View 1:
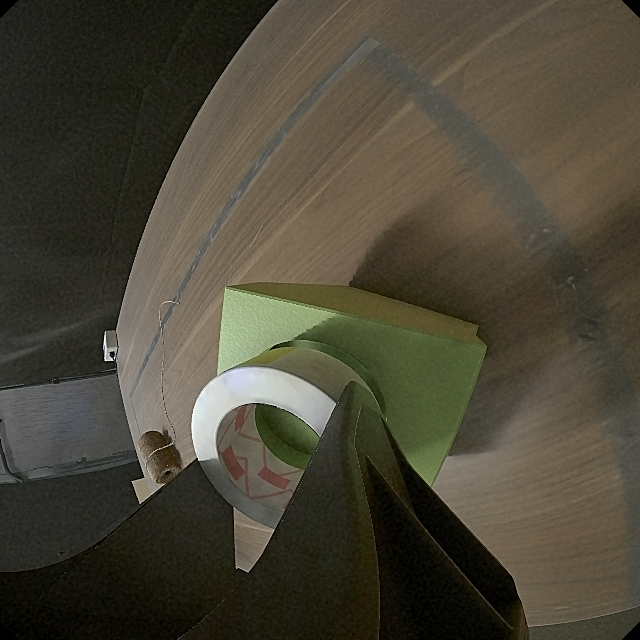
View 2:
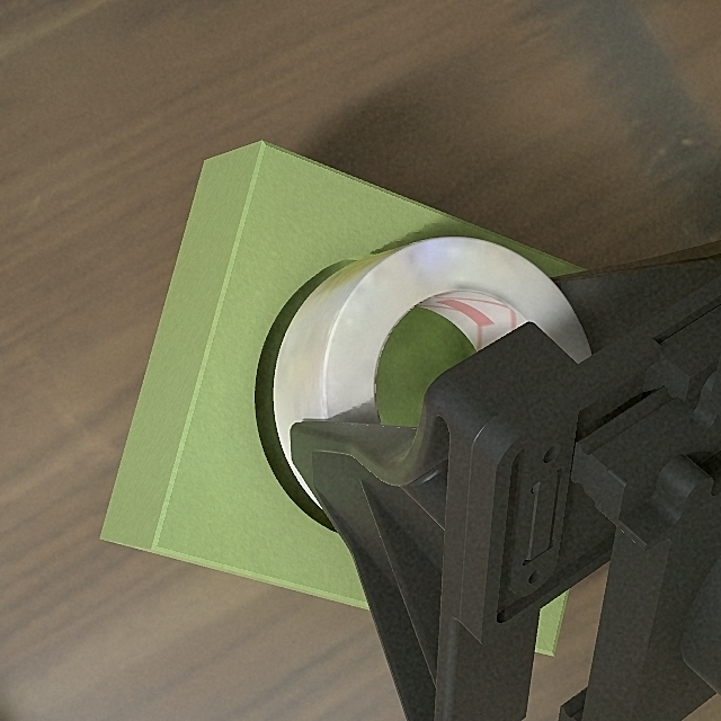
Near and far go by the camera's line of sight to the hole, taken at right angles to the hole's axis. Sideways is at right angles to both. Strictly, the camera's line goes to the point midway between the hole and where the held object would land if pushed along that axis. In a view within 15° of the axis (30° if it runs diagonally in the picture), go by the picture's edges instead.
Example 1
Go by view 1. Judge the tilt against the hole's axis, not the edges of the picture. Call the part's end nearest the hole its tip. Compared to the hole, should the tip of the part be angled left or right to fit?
Left.

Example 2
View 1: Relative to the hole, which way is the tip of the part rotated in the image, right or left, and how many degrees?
Right, 4 degrees
